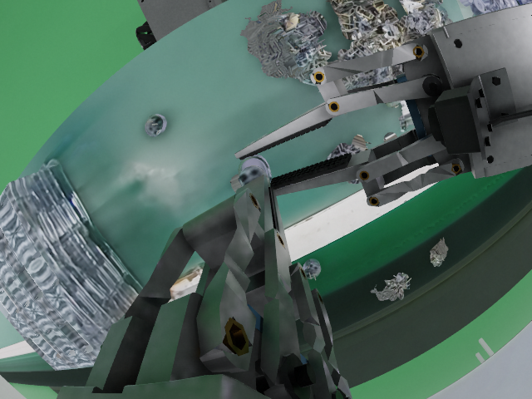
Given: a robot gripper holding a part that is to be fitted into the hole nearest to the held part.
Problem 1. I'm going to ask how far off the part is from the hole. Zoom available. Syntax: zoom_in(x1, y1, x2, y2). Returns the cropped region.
zoom_in(200, 110, 300, 210)
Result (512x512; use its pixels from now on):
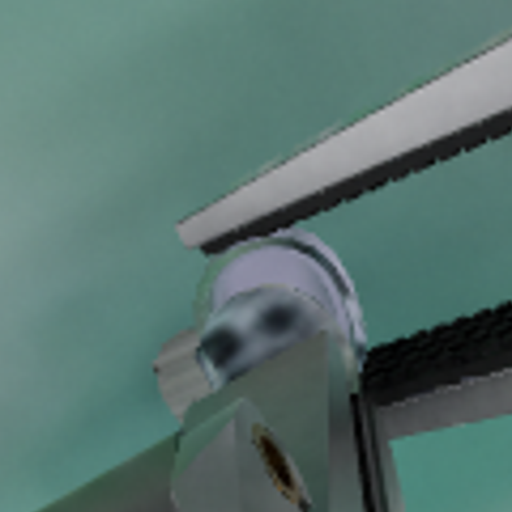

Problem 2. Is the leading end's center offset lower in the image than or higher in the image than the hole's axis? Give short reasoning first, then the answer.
Leading end at (280, 365), hole at (280, 329)
Gap along the axis ≈ 6.8 mm
Pushed straight in, it lands at (281, 353)
Its miss has a component of 23.9 px down in the image
Scale that way ≈ 6.77 px/mm
Offset = 23.9 / 6.77 = 3.5 mm
So: Lower

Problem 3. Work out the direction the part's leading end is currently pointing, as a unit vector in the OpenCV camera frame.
[-0.03, -0.42, 0.91]

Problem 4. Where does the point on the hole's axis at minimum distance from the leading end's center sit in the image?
(280, 340)
